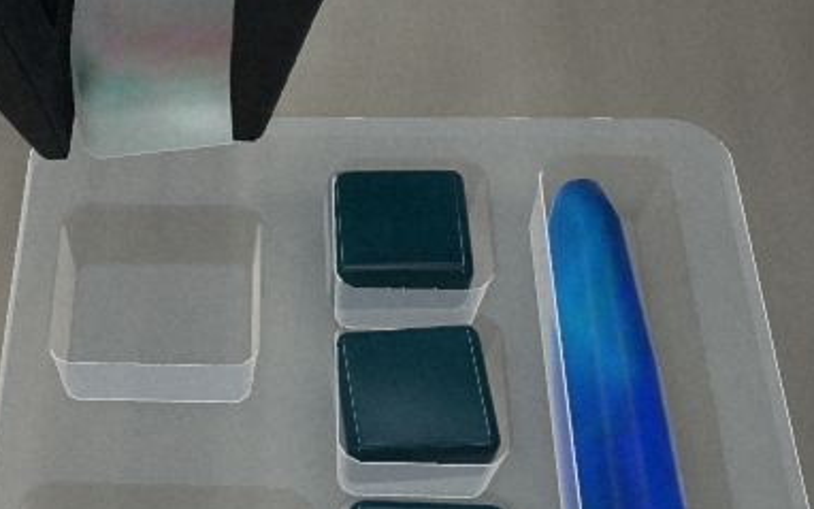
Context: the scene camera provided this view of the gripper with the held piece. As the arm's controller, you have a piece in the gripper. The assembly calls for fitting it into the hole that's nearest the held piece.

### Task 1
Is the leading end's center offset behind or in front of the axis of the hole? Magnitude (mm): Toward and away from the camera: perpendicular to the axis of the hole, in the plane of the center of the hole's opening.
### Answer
behind, 4.1 mm
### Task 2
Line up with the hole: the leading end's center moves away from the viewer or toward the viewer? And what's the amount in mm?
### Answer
toward, 4.1 mm
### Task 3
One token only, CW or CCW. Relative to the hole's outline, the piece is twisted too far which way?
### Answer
CCW
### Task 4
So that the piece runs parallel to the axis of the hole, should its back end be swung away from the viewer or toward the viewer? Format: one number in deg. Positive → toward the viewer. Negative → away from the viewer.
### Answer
1
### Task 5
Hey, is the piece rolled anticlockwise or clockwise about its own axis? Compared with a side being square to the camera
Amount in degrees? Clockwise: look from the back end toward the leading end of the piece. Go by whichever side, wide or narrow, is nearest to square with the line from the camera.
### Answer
anticlockwise, 3°
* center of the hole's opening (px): (156, 281)
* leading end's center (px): (165, 100)
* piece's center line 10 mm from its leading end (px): (160, 34)
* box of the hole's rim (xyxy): [44, 204, 262, 364]
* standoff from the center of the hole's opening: 30.1 mm
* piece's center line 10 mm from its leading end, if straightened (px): (161, 35)
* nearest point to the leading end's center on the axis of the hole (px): (143, 128)
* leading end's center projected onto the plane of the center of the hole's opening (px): (175, 256)
